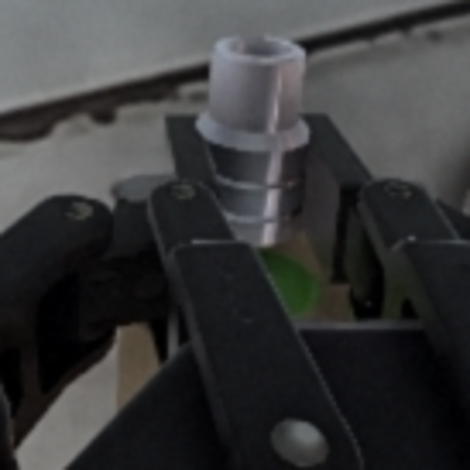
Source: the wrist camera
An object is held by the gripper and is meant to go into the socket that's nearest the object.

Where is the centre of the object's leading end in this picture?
[245, 218]

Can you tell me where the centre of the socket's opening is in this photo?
[257, 280]

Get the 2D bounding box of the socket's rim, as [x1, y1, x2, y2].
[200, 249, 316, 317]

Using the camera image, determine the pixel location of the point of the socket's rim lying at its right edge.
[316, 289]

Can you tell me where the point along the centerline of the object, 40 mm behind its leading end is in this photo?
[257, 56]

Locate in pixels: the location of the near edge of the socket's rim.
[255, 316]

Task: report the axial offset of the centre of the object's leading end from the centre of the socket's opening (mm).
13.9 mm

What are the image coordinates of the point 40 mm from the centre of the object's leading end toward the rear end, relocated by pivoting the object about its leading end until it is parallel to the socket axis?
[258, 56]

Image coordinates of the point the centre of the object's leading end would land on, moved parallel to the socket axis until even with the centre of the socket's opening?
[242, 268]

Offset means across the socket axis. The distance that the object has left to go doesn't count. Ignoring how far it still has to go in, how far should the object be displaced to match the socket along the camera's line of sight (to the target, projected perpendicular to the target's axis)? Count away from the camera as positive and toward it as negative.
-4.0 mm

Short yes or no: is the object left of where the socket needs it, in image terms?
Yes

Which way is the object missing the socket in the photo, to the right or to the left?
It's missing it to the left.
